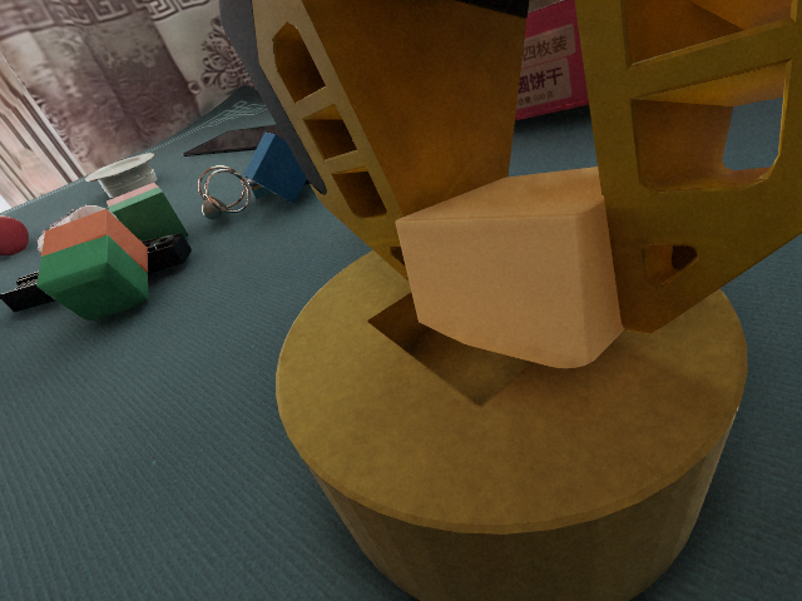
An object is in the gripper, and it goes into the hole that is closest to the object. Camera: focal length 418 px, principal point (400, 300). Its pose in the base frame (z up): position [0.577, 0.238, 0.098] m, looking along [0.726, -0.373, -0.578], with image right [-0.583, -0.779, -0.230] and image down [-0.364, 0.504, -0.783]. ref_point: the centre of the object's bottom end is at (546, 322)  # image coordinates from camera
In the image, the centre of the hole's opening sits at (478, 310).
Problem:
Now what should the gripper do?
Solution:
Swing the object's upper end 2° right and 15° towards the camera, pivoting on its lower end. Turn it 9° clockwise, as seen from its upper end. Shift the object 13 mm left and 12 mm away from the camera. Then guide it straight in.
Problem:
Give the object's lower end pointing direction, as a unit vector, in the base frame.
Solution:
[-0.21, 0.15, -0.97]
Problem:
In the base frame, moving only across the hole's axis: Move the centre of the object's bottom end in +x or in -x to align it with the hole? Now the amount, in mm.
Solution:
+x, 18 mm
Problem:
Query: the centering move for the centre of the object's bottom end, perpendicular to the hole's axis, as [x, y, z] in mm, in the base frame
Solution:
[17.9, 0.4, 0.0]
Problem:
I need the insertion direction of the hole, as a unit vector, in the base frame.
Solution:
[0.00, 0.00, -1.00]
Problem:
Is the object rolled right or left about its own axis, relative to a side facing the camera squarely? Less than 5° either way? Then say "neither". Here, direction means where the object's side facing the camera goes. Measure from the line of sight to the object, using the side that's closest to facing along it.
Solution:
Left
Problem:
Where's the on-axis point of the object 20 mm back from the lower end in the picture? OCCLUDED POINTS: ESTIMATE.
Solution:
(533, 215)
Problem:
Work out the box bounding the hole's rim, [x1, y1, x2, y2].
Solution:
[366, 249, 607, 407]
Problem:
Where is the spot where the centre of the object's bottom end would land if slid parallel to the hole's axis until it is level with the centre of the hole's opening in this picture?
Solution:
(546, 345)
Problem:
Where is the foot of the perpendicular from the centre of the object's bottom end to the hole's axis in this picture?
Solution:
(475, 289)
